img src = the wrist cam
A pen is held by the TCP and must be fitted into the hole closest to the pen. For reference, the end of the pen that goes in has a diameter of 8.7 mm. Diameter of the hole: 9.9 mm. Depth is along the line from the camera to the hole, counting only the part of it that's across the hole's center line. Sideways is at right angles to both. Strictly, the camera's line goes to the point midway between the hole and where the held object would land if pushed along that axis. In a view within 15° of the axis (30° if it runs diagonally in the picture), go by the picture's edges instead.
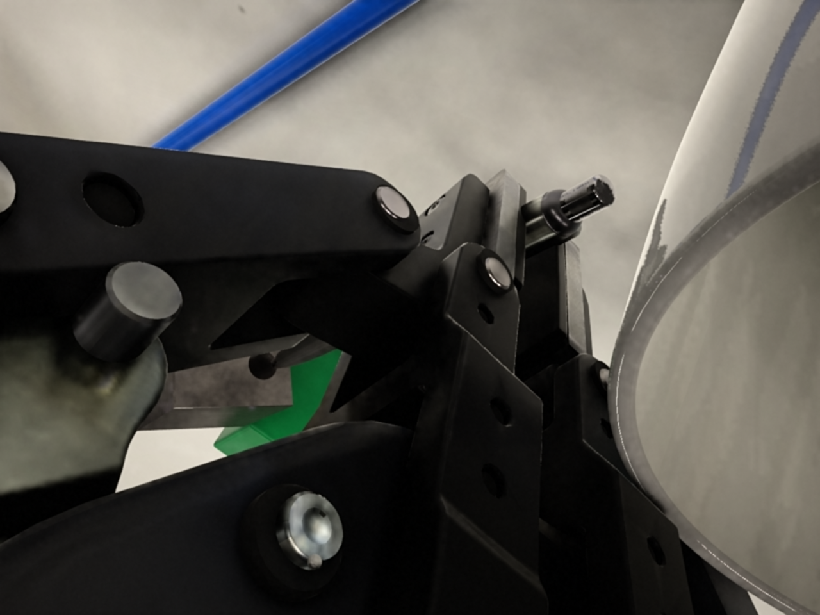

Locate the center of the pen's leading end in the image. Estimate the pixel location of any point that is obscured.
[275, 363]

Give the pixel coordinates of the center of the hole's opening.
[262, 364]

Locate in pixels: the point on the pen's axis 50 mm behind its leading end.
[351, 323]

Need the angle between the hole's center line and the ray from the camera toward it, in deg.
26°

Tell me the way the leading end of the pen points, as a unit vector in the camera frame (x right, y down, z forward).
[-0.56, 0.28, 0.78]

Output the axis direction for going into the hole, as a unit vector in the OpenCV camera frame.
[-0.56, 0.29, 0.77]

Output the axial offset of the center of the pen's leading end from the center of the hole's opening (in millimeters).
6.8 mm

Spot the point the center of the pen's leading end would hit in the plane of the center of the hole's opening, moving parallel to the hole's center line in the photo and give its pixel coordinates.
[266, 368]

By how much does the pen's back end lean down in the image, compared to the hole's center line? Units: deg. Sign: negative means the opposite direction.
1

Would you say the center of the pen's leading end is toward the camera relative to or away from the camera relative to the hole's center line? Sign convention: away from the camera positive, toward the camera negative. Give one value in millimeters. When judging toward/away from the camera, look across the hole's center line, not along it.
0.5

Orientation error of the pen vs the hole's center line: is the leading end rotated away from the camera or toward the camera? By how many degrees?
Away, 1°

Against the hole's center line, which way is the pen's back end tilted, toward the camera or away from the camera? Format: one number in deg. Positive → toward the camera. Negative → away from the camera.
1
